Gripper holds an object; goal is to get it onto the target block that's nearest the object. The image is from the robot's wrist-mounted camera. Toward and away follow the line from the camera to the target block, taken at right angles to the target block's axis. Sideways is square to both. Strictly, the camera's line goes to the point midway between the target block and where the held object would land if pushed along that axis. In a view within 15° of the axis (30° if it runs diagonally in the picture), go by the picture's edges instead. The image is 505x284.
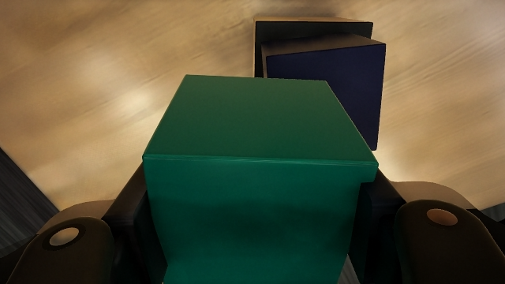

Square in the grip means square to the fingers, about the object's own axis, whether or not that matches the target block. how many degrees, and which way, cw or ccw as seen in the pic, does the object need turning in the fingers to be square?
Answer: 6.7° ccw
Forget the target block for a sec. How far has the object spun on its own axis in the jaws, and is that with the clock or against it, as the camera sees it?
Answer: 6.7 degrees with the clock
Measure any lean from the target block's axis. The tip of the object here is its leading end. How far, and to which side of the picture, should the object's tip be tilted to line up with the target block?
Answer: 2.6° to the left
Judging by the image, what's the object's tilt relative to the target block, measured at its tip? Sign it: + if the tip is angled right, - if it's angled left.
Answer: 2.6°
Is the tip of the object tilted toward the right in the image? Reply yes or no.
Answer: yes
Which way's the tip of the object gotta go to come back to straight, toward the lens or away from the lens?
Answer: Away
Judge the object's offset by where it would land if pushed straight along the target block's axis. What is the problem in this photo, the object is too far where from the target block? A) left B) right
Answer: A
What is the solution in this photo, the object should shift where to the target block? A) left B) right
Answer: B
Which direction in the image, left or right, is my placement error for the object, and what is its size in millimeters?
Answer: Left, 30.7 mm
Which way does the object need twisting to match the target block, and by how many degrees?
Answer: Counterclockwise, 8.7°
